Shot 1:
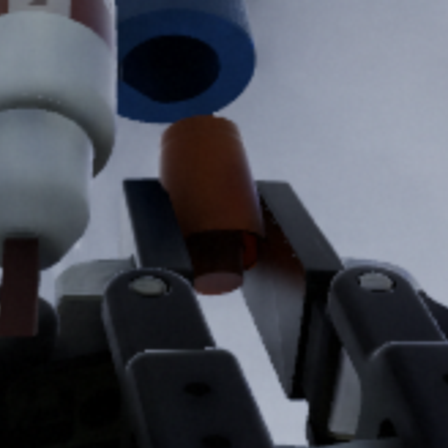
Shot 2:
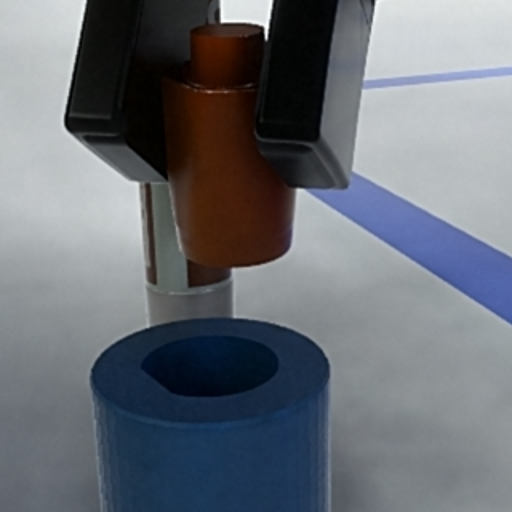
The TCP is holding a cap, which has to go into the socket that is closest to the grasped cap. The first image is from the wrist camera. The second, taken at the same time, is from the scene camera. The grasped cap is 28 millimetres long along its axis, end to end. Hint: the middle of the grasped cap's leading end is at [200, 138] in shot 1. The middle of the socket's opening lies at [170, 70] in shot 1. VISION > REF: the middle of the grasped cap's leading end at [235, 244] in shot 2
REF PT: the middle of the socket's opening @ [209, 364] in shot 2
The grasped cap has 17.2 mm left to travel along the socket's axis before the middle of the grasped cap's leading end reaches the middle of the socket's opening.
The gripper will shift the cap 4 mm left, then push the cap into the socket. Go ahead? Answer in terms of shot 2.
No. Tilt the cap's tail end 5° away from the camera, pivoting on its leading end. Then make that move, and guide it straight in.
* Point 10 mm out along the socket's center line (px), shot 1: [174, 110]
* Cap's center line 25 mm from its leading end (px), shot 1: [215, 265]
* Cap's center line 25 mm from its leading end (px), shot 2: [228, 56]
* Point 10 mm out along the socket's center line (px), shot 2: [206, 296]
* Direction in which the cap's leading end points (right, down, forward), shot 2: [0.04, 0.92, 0.39]
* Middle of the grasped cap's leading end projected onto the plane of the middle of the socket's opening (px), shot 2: [239, 363]
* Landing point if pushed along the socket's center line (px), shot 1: [191, 66]
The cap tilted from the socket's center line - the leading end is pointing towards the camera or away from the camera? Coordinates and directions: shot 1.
Towards
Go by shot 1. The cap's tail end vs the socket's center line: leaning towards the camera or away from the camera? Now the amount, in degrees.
Away, 5°
